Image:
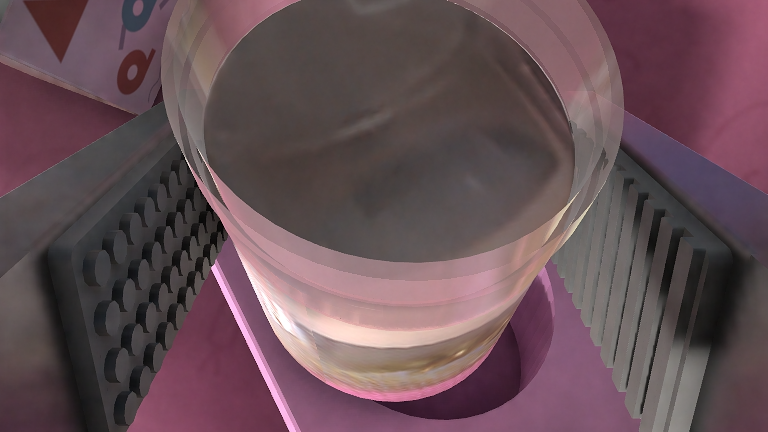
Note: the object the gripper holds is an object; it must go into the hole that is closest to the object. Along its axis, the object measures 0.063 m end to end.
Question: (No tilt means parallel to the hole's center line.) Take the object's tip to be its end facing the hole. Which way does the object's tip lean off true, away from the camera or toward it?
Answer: Away

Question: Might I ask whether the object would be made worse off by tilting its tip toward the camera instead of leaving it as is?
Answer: No
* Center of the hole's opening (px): (426, 285)
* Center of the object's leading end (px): (382, 266)
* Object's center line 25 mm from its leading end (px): (384, 208)
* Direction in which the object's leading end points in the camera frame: [-0.02, 0.47, 0.88]
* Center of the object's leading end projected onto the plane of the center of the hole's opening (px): (381, 283)
